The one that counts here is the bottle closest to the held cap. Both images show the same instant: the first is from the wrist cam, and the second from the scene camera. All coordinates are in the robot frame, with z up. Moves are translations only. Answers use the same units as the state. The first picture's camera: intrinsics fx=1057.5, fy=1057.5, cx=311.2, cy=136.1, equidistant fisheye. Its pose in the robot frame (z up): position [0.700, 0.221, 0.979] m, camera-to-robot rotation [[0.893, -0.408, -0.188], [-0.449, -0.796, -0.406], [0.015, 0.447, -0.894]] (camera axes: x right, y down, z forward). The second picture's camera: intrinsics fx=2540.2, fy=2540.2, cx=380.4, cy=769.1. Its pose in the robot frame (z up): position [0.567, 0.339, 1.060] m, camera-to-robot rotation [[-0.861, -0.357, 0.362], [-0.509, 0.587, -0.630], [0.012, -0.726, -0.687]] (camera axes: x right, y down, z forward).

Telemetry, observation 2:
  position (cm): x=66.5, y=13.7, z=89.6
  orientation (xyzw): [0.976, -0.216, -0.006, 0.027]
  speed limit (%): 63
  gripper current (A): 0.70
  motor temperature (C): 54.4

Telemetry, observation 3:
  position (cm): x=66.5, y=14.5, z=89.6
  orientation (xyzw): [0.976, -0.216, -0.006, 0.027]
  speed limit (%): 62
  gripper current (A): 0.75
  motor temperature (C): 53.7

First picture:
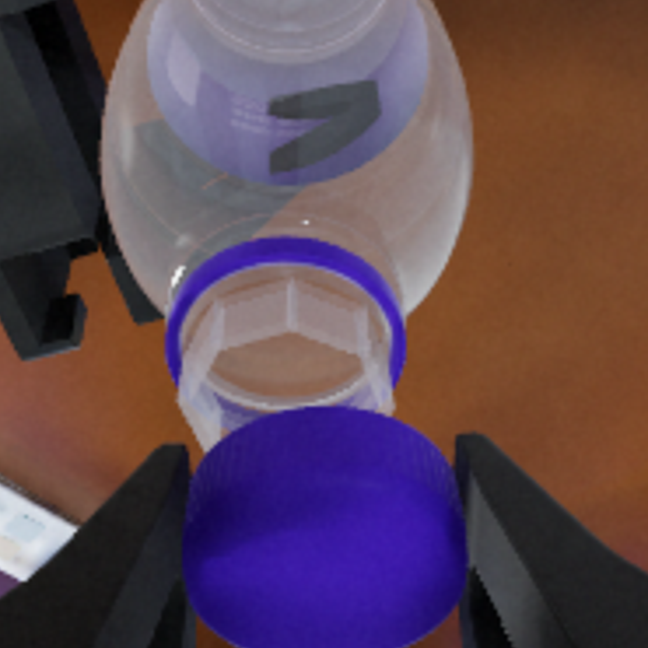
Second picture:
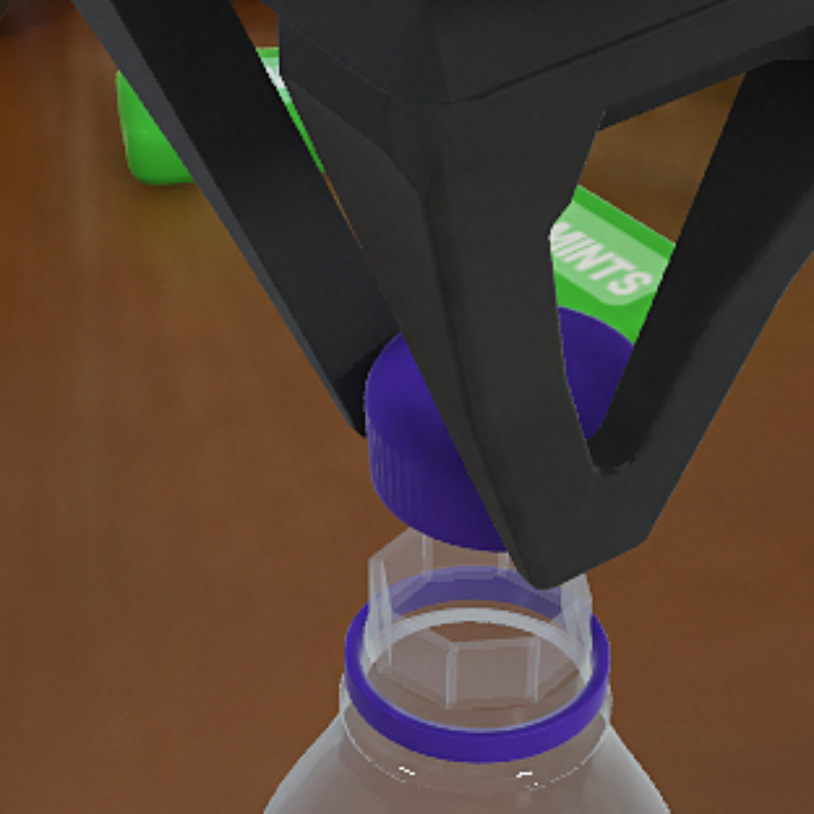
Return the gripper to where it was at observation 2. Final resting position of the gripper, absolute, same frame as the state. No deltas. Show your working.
Now at x=66.5, y=14.5, z=89.6
Move by x=0.0, y=-0.8, z=0.0
x: 66.5 + 0.0 = 66.5
y: 14.5 - 0.8 = 13.7
z: 89.6 + 0.0 = 89.6
Answer: x=66.5, y=13.7, z=89.6
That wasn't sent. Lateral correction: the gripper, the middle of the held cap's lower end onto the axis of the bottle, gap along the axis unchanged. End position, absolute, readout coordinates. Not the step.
x=66.4, y=15.2, z=89.6
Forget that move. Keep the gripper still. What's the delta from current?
x=0.0, y=0.0, z=0.0
